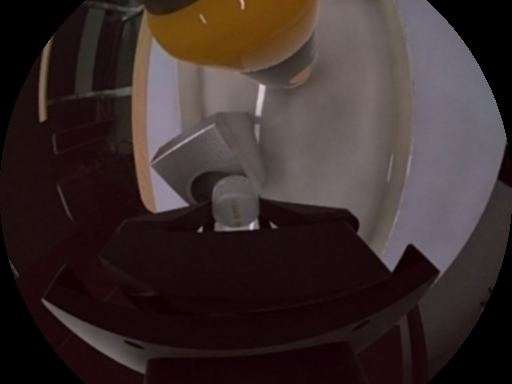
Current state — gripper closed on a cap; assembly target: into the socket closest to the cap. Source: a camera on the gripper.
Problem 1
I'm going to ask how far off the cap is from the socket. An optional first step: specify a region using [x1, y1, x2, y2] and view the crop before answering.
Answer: [120, 130, 280, 290]
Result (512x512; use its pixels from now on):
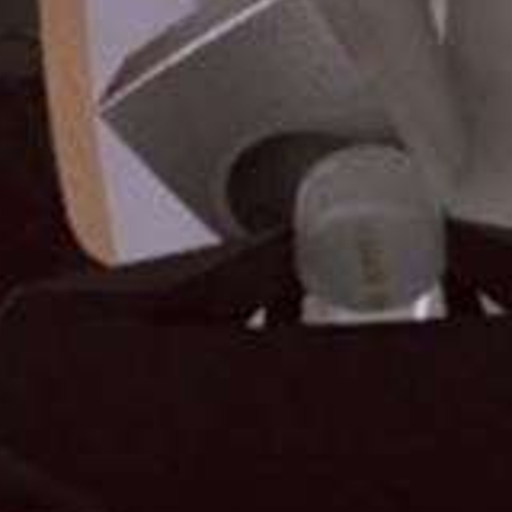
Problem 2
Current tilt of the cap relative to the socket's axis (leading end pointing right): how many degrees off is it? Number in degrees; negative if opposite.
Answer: +1.2
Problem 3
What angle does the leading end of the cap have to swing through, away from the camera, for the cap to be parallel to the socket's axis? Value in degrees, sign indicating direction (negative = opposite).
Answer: -4.1
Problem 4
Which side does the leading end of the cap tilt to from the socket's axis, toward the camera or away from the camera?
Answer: away
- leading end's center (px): [368, 204]
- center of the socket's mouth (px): [305, 197]
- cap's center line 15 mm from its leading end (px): [370, 252]
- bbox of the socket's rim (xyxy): [225, 130, 387, 252]
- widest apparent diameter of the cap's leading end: 142 px
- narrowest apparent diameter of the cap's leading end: 111 px
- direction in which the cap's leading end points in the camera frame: [-0.12, -0.62, 0.78]
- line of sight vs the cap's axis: 38.9°
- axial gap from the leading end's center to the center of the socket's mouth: 3.4 mm
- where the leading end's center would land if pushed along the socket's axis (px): [367, 194]
